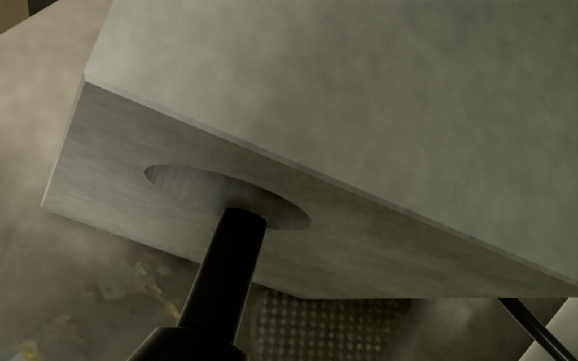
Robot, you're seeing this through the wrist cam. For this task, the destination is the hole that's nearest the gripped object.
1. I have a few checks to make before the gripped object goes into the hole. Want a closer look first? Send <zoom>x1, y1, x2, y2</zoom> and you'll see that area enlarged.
<zoom>70, 1, 430, 361</zoom>
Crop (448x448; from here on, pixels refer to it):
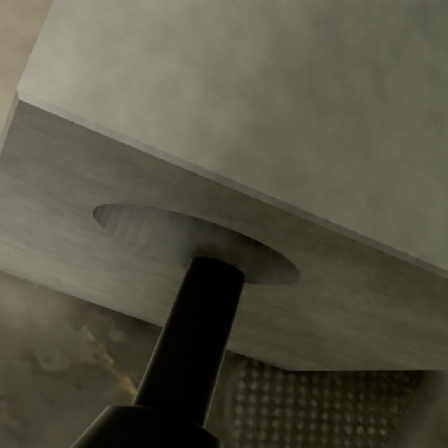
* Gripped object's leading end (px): (217, 269)
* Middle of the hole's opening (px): (196, 247)
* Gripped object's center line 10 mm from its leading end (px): (192, 345)
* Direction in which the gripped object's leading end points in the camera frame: [0.28, -0.88, 0.39]
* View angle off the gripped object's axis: 71 degrees
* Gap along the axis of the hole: 1.8 mm
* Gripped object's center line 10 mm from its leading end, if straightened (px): (193, 347)
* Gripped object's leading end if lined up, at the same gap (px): (192, 261)
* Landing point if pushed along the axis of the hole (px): (222, 256)
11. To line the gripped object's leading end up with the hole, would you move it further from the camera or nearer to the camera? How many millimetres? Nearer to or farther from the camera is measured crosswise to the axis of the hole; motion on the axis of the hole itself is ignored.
0.4 mm nearer
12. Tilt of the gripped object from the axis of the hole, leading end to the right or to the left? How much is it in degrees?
1 degree right
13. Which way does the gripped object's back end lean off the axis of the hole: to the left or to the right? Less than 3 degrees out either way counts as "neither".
neither
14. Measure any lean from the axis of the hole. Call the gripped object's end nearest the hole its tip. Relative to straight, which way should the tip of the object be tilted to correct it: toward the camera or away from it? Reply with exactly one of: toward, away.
toward
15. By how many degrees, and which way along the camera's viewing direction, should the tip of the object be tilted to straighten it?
6° toward the camera
